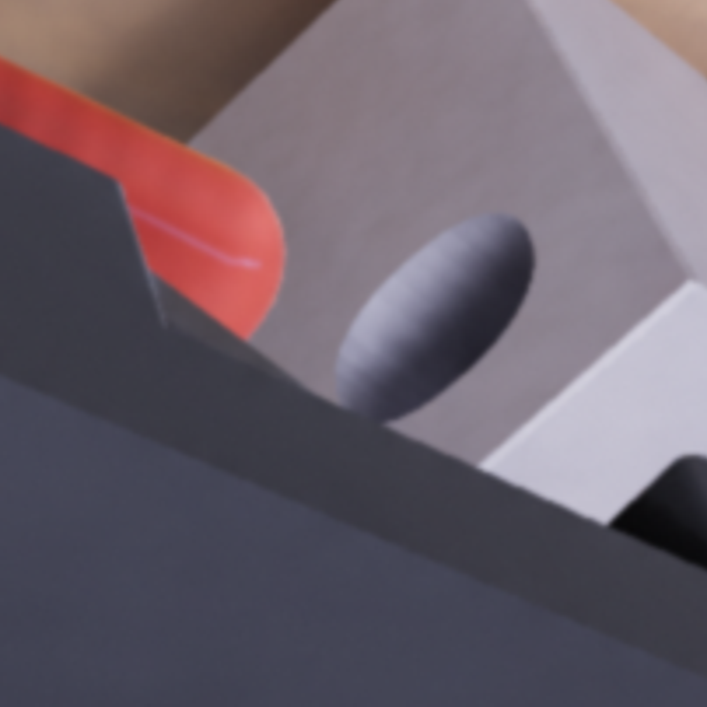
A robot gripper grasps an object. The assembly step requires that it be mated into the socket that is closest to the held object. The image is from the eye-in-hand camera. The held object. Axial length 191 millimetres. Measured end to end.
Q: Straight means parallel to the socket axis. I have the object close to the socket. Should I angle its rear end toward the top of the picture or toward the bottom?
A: Top
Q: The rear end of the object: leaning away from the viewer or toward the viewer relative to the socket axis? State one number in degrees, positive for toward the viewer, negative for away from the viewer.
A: 4
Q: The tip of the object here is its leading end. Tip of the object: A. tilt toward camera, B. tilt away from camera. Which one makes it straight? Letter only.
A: A
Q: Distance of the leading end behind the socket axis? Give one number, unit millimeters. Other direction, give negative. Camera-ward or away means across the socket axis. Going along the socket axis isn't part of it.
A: -4
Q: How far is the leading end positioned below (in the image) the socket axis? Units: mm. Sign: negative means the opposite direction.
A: 8
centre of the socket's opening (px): [432, 318]
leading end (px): [241, 306]
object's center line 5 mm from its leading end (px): [189, 281]
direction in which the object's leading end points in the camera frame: [0.79, 0.44, 0.42]
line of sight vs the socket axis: 54 deg
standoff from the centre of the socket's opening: 17 mm
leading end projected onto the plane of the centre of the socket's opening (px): [403, 422]
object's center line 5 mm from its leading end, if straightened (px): [192, 272]
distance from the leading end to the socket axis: 9 mm
